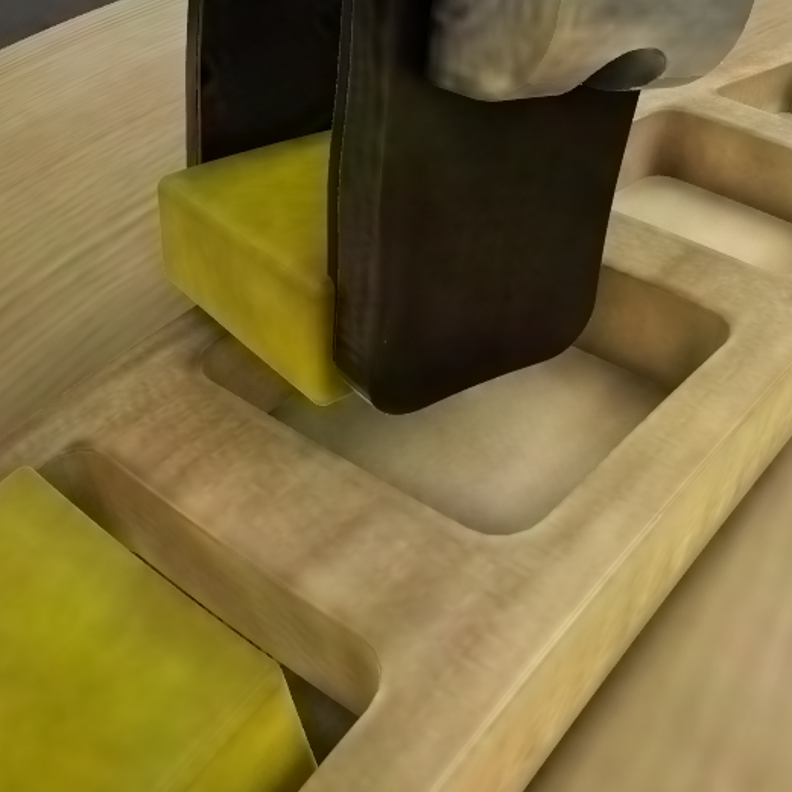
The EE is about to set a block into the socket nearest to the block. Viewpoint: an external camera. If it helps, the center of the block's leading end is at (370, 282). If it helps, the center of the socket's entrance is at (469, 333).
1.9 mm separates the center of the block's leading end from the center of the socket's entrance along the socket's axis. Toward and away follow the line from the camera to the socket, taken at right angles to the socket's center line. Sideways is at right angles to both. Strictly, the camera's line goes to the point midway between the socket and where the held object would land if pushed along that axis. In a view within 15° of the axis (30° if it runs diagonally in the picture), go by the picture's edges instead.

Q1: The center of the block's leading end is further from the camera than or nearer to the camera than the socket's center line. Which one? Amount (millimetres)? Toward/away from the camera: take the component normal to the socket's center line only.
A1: Further, 7.1 mm
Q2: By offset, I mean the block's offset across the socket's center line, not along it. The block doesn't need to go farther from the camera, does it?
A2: No, it doesn't.
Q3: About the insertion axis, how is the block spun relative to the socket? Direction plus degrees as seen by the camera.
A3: CW 10°
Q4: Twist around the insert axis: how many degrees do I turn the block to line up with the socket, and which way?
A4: 10°, counterclockwise
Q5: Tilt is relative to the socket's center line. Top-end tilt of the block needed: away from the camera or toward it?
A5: The top end needs tilting 4° toward the camera.
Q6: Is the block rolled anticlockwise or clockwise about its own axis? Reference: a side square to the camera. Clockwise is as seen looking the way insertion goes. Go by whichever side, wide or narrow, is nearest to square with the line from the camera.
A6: Anticlockwise
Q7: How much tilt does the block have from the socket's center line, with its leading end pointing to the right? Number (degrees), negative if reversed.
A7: -2
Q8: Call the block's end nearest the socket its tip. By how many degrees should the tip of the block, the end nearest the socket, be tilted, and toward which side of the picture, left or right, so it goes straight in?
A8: 2° to the right
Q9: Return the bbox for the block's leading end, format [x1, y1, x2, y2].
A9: [161, 197, 594, 415]
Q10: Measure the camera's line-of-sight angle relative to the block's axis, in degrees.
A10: 63°
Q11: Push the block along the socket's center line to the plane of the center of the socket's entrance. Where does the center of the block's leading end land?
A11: (370, 299)
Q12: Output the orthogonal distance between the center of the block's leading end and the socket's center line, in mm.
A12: 11.8 mm
